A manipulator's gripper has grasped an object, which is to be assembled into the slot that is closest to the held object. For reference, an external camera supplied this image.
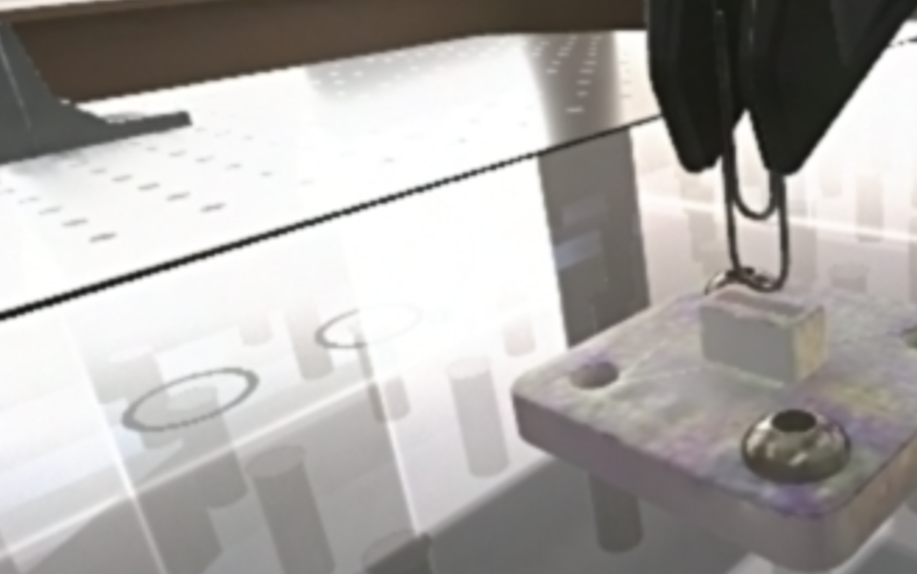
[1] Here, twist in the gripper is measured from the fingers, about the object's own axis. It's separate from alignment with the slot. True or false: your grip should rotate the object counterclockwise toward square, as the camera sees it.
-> True
